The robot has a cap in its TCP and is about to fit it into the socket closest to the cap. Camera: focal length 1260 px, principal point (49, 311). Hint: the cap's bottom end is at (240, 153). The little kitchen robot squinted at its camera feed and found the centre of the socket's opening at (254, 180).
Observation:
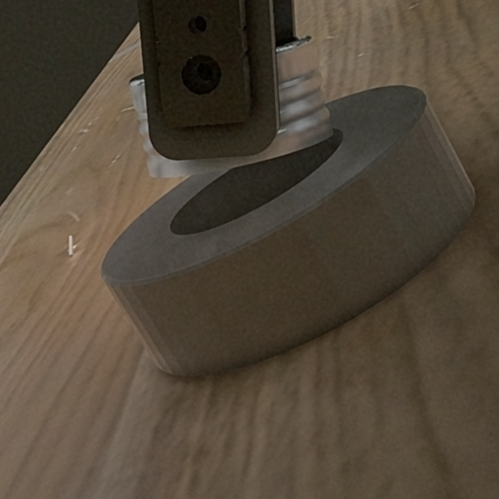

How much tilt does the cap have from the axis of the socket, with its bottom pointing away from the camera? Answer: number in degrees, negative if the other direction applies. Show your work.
If it were straight, the cap would be seen about 77° from end-on
It's seen about 83° from end-on
Its top leans 83 - 77 = 6° away from the camera, so its bottom points toward the camera
Answer: -6
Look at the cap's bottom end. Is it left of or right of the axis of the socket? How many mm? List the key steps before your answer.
Bottom at (240, 153), socket at (254, 180)
Gap along the axis ≈ 6.1 mm
Pushed straight in, it lands at (255, 180)
Its miss has a component of 1.2 px right
Scale that way ≈ 5.33 px/mm
Offset = 1.2 / 5.33 = 0.2 mm
Answer: right, 0.2 mm
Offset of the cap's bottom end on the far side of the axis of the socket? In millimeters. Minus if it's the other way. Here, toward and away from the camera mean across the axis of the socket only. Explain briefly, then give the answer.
Bottom at (240, 153), socket at (254, 180)
Gap along the axis ≈ 6.1 mm
Pushed straight in, it lands at (255, 180)
Its miss has a component of 0.3 px toward the camera
Scale that way ≈ 1.28 px/mm
Offset = 0.3 / 1.28 = 0.2 mm
Answer: -0.2
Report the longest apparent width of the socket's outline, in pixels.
197 px
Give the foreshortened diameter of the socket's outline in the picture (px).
48 px
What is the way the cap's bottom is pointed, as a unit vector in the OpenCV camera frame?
[0.24, 0.95, 0.21]
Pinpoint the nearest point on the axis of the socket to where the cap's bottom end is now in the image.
(239, 153)
